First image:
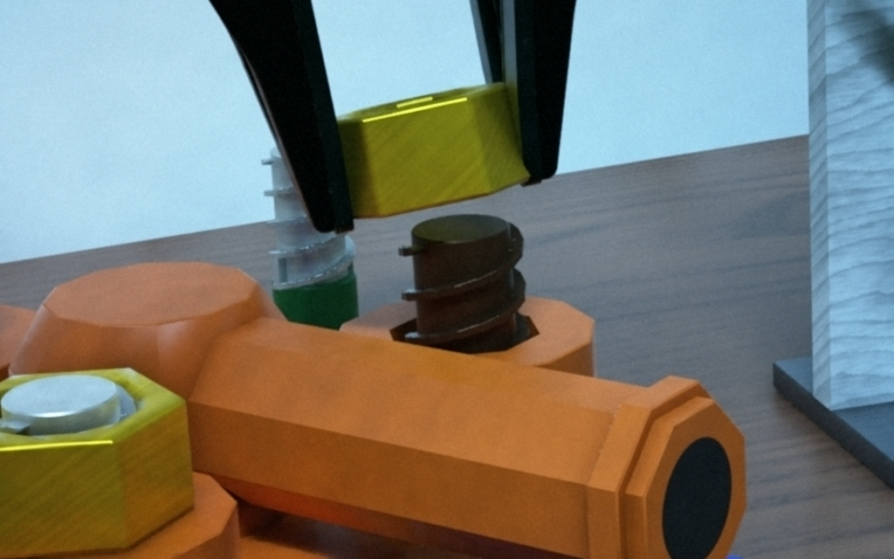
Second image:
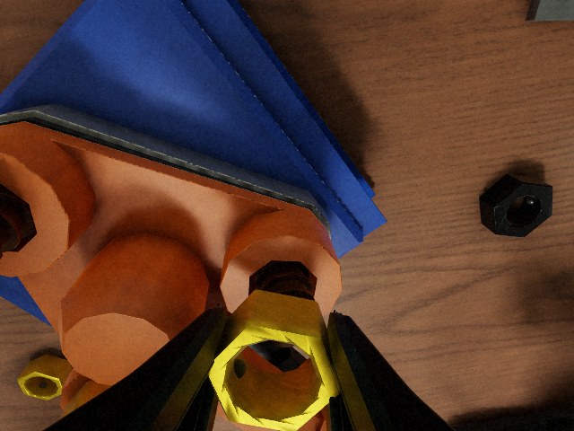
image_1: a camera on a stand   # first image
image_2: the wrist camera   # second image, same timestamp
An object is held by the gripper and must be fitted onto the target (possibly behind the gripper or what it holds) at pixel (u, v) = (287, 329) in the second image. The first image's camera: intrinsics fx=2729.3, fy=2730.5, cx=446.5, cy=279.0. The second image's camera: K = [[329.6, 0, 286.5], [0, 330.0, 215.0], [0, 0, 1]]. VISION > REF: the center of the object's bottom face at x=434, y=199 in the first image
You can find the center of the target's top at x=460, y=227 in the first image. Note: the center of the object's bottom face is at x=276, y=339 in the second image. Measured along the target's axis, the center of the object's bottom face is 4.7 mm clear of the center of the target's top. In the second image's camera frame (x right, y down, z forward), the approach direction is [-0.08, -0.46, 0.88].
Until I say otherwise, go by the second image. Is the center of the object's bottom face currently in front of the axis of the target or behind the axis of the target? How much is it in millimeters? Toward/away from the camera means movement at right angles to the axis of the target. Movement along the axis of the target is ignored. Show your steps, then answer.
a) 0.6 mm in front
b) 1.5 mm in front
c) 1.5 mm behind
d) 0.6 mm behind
The second image: leading end at x=276, y=339, target at x=287, y=329
The first image: leading end at x=434, y=199, target at x=460, y=227
Let g be the gap along the axis, d the offset away from the second image's camera, and s the offset to the right in the second image
s ≈ -3.6 mm
In the second image it looks 2.4 mm out along the axis: 0.73 g + 0.68 d + 0.02 s = 2.4
In the first image it looks 4.7 mm out along the axis: 0.96 g - 0.26 d + 0.08 s = 4.7
Solving: g = 4.8 mm, d = -1.5 mm
Answer: b
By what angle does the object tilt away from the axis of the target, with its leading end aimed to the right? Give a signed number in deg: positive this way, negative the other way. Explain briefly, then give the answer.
Leading end at x=276, y=339
10 mm back along its center line: x=274, y=364
If it were straight, that would be at x=278, y=370
The difference has a component of 3.6 px to the left
At about 3.86 px/mm, that's 3.6 / 3.86 = 0.9 mm
Its rear end leans asin(0.9 / 10) = 5° that way, so its leading end points to the right
Answer: 5
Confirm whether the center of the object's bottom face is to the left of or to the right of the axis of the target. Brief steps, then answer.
Leading end at x=276, y=339, target at x=287, y=329
Gap along the axis ≈ 4.7 mm
Pushed straight on, it lands at x=275, y=327
Its miss has a component of 11.8 px to the left
Scale that way ≈ 3.32 px/mm
Offset = 11.8 / 3.32 = 3.6 mm
Answer: left
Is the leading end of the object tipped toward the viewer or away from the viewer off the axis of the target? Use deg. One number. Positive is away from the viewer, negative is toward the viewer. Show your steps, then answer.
Leading end at x=276, y=339
10 mm back along its center line: x=274, y=364
If it were straight, that would be at x=278, y=370
The difference has a component of 5.5 px toward the viewer
At about 2.59 px/mm, that's 5.5 / 2.59 = 2.1 mm
Its rear end leans asin(2.1 / 10) = 12° that way, so its leading end points away from the viewer
Answer: 12
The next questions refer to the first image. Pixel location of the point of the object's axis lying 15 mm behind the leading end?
x=415, y=107
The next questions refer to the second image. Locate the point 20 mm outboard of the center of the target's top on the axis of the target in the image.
x=294, y=391
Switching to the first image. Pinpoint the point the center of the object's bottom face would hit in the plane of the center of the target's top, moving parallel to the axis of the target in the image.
x=436, y=227
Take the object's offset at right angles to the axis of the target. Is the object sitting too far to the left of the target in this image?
Yes
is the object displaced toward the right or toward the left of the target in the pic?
toward the left
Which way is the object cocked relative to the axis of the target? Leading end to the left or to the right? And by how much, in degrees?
right, 9 deg
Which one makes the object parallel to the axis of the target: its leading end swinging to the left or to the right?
left
